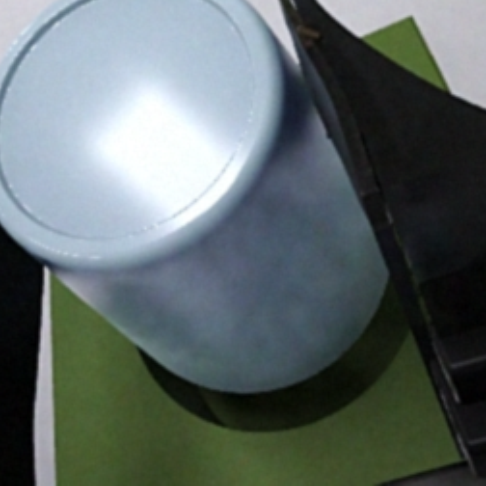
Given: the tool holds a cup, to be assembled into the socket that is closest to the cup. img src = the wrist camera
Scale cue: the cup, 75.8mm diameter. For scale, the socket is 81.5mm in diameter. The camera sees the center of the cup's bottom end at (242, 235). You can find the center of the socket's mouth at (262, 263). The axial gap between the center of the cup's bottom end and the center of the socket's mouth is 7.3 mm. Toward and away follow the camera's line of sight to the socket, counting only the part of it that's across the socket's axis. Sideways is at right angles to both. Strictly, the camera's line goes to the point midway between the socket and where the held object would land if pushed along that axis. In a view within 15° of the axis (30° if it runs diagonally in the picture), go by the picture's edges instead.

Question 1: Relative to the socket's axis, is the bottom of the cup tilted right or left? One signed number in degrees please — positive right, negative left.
0
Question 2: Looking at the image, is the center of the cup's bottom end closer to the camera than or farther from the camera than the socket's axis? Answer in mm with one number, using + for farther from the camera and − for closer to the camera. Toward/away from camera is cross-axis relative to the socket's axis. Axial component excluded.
5.7
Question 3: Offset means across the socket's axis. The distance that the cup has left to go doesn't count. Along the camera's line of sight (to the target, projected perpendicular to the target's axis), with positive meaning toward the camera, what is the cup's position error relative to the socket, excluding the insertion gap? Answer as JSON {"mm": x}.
{"mm": -5.7}
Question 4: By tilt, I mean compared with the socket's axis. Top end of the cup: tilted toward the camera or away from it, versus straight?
Toward
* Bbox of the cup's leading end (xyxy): [110, 103, 392, 392]
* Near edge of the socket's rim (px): (375, 382)
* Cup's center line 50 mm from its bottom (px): (177, 166)
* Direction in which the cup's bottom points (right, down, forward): [0.34, 0.43, 0.84]
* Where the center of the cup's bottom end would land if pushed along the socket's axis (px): (252, 246)
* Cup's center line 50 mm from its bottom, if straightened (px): (151, 140)
